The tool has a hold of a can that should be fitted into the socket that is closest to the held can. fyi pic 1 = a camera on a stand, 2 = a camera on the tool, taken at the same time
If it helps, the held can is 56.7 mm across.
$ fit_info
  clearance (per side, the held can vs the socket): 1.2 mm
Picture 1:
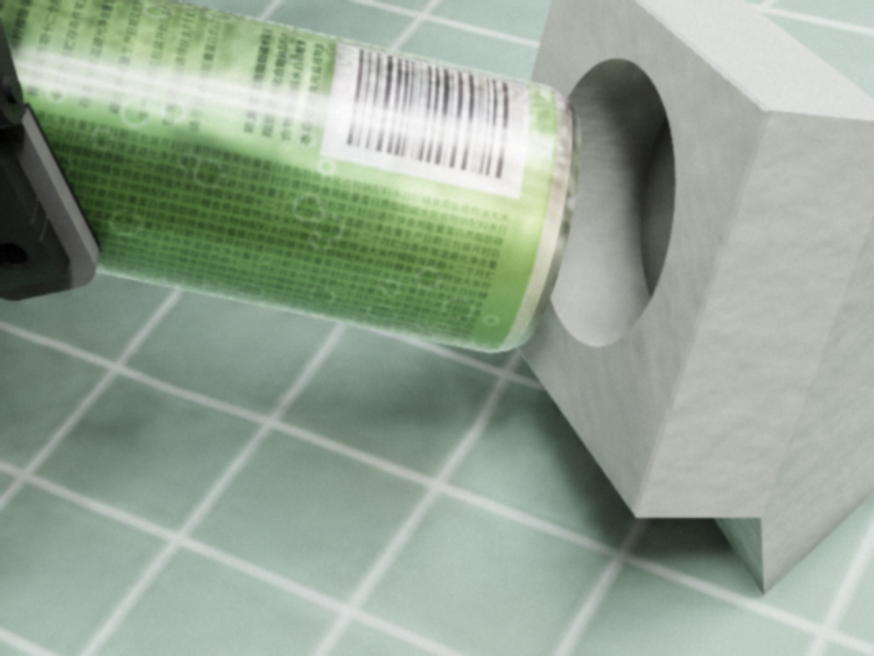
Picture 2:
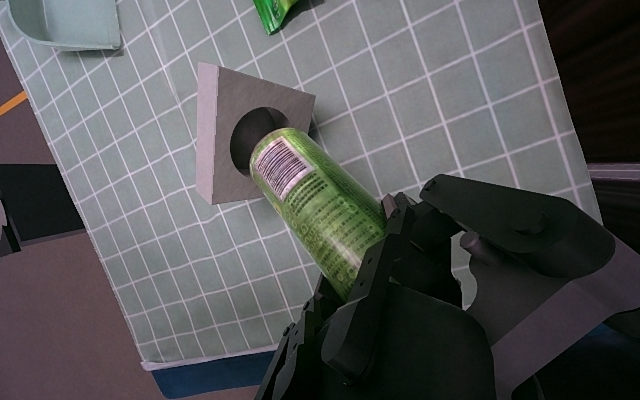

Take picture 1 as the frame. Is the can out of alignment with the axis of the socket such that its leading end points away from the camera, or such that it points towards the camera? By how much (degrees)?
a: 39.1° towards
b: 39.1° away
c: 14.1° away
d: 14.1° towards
d

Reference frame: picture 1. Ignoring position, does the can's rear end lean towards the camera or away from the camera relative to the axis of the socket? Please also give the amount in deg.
Away, 14.1°

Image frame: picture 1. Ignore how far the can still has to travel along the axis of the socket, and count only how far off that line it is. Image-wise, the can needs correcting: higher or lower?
Higher

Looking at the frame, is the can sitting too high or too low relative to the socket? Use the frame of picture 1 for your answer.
Too low

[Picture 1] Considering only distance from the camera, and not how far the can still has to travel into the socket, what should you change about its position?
Move it closer to the camera

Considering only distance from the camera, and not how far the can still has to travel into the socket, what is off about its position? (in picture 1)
It is too far from the camera

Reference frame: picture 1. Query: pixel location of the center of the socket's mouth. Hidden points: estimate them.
(602, 202)

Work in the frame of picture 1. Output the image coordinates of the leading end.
(544, 225)

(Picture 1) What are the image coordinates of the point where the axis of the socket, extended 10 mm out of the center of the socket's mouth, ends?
(558, 199)

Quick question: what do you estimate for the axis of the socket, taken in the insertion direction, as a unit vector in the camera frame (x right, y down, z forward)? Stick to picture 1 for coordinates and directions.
[0.92, 0.04, 0.39]

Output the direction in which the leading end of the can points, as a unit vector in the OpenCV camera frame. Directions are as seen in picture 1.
[0.97, 0.20, 0.16]

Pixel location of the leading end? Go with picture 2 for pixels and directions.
(278, 156)

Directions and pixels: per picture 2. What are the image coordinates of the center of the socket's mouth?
(265, 145)

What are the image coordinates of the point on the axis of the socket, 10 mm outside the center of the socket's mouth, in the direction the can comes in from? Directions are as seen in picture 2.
(272, 149)

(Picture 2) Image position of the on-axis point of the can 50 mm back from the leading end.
(314, 195)

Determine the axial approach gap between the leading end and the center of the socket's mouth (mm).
8.4 mm

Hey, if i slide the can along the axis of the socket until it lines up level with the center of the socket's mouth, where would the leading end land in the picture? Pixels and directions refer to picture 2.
(272, 152)

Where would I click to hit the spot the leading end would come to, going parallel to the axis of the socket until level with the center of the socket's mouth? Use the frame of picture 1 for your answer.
(580, 228)

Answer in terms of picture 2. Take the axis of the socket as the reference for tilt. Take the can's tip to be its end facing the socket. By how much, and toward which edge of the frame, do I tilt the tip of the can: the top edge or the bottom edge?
15.6° toward the bottom edge
